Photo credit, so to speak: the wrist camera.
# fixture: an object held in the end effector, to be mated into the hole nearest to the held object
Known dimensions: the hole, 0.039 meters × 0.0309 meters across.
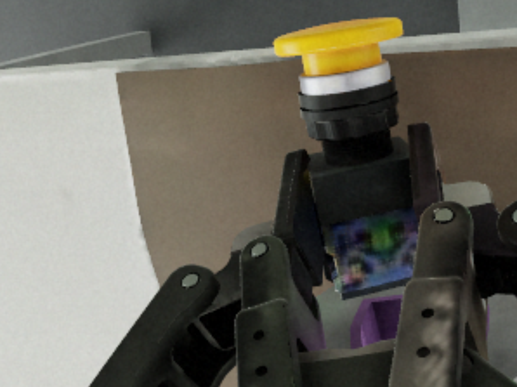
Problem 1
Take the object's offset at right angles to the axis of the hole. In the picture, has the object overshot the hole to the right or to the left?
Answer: It has overshot to the left.
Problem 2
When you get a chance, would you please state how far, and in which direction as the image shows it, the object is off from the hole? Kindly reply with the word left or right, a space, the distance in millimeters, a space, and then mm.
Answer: left 8.0 mm
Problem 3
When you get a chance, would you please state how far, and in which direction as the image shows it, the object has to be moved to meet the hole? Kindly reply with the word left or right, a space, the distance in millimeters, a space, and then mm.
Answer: right 8.0 mm
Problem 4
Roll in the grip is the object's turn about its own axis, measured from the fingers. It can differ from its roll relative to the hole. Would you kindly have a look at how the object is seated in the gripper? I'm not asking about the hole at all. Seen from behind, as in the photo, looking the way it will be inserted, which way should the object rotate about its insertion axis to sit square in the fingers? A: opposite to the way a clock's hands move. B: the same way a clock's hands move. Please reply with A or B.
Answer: B
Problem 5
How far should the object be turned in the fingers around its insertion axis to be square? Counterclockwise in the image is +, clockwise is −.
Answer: -16.8°
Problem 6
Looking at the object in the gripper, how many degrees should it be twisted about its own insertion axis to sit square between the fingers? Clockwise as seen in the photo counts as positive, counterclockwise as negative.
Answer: 16.8°
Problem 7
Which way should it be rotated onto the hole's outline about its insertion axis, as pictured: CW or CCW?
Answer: CW
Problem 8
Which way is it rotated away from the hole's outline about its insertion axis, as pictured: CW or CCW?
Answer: CCW
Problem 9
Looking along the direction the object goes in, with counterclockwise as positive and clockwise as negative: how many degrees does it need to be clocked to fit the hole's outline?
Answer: -15.8°
